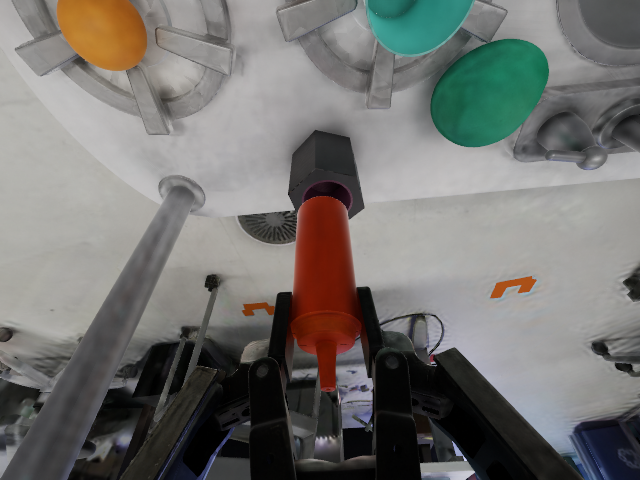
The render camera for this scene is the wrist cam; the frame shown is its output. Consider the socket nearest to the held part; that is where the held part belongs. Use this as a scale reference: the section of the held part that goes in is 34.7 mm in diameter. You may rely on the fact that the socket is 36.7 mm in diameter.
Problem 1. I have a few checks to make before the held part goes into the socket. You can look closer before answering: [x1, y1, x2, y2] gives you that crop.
[180, 70, 520, 410]
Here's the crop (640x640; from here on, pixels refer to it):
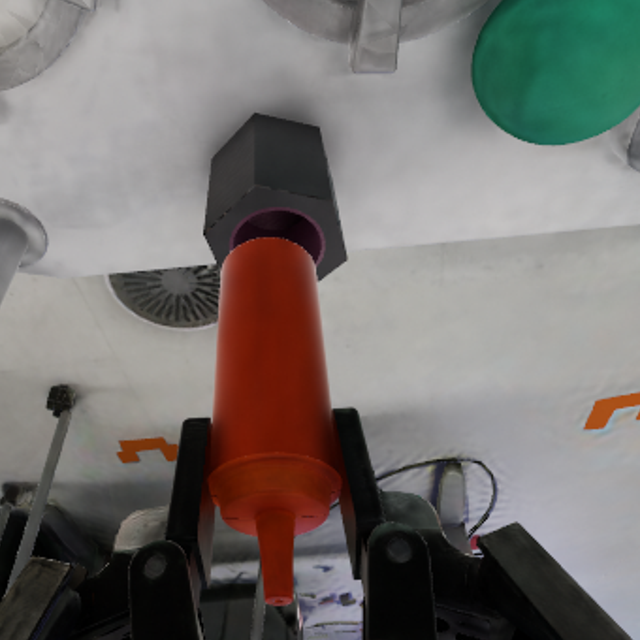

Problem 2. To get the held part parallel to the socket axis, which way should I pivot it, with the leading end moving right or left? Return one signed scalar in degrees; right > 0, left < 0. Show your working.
Leading end at [268, 274]
50 mm back along its center line: [271, 382]
If it were straight, that would be at [271, 381]
The difference has a component of 0.0 px right
At about 3.32 px/mm, that's 0.0 / 3.32 = 0.0 mm
Its tail end leans asin(0.0 / 50) = 0° that way
Answer: 0

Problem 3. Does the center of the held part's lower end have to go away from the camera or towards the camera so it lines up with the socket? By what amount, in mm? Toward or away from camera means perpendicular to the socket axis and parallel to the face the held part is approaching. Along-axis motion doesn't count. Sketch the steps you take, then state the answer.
Leading end at [268, 274], socket at [277, 248]
Gap along the axis ≈ 28.3 mm
Pushed straight in, it lands at [267, 228]
Its miss has a component of 19.6 px towards the camera
Scale that way ≈ 1.99 px/mm
Offset = 19.6 / 1.99 = 9.8 mm
Answer: 9.8 mm away
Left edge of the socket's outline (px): [233, 249]
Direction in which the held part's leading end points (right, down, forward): [-0.01, -0.71, 0.70]
